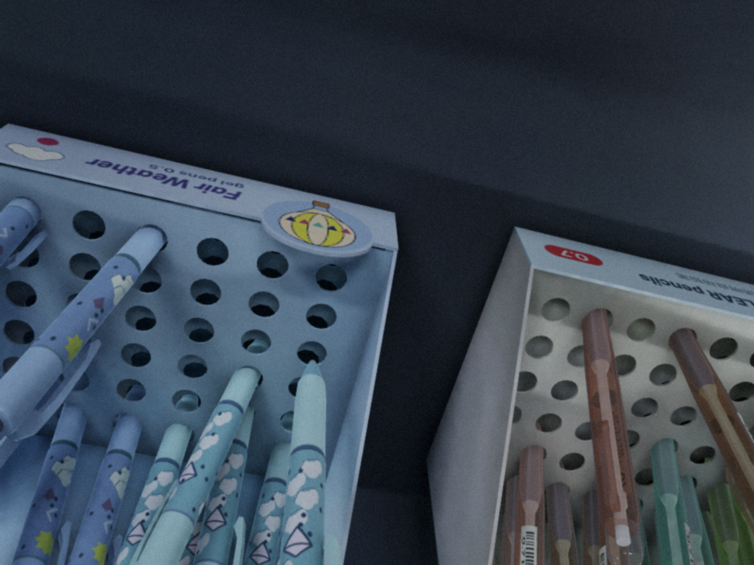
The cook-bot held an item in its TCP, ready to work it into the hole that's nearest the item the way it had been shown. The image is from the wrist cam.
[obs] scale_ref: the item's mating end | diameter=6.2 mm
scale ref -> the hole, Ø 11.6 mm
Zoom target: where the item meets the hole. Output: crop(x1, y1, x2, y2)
crop(220, 240, 390, 410)
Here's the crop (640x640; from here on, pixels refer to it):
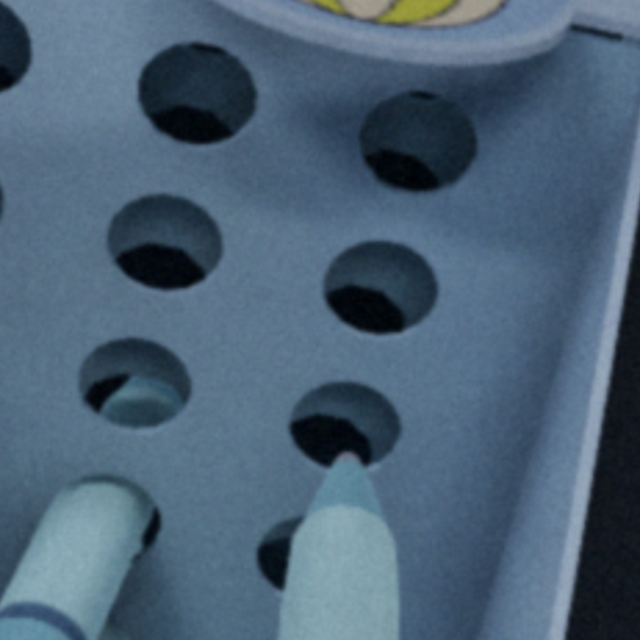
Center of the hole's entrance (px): (380, 290)
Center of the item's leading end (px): (348, 461)
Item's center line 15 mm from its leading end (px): (343, 556)
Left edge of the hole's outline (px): (322, 287)
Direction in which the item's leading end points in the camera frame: [-0.04, -0.48, 0.88]
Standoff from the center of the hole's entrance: 25.4 mm
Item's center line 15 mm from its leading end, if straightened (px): (342, 555)
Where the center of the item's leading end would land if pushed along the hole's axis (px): (357, 322)
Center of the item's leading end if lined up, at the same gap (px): (373, 427)
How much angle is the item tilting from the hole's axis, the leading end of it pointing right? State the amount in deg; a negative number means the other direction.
0
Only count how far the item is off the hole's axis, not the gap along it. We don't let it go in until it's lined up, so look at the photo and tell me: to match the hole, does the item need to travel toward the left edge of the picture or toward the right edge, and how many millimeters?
Toward the right edge, 2.2 mm
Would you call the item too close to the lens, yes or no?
No
